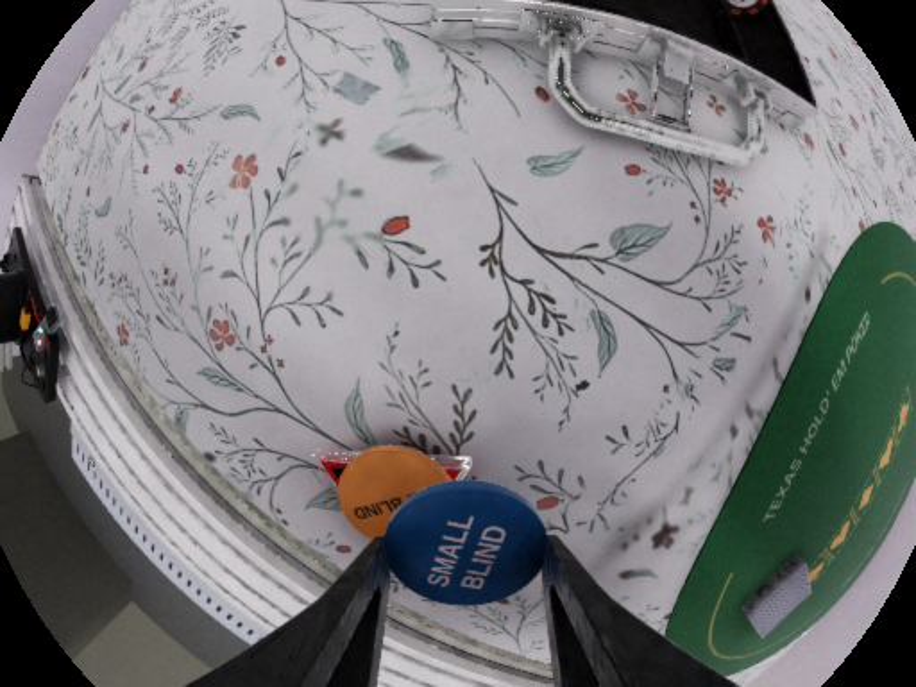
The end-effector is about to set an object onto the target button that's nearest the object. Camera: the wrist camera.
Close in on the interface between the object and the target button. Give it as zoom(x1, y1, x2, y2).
zoom(180, 260, 600, 680)
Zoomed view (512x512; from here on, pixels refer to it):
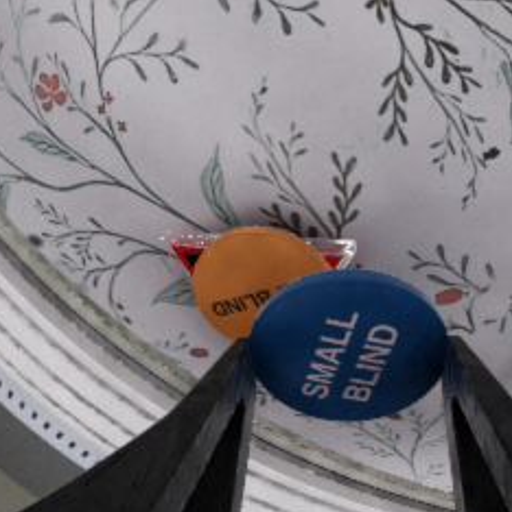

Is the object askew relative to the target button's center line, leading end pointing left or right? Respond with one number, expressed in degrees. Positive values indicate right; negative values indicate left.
-1

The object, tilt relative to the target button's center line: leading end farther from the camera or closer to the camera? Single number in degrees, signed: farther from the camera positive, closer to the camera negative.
1

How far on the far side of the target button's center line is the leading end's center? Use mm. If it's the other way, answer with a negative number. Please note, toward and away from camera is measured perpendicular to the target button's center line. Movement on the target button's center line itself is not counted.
-12

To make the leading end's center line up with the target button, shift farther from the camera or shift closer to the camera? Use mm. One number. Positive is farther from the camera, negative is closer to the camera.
12

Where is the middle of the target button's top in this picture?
(262, 298)

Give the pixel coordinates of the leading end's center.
(348, 347)

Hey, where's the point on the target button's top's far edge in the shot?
(254, 350)

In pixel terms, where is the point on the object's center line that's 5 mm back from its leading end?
(348, 360)

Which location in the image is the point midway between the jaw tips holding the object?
(348, 354)

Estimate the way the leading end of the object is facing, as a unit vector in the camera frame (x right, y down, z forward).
[0.02, -0.12, 0.99]

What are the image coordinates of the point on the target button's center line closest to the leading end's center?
(239, 358)

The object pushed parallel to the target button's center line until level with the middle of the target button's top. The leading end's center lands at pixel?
(351, 286)
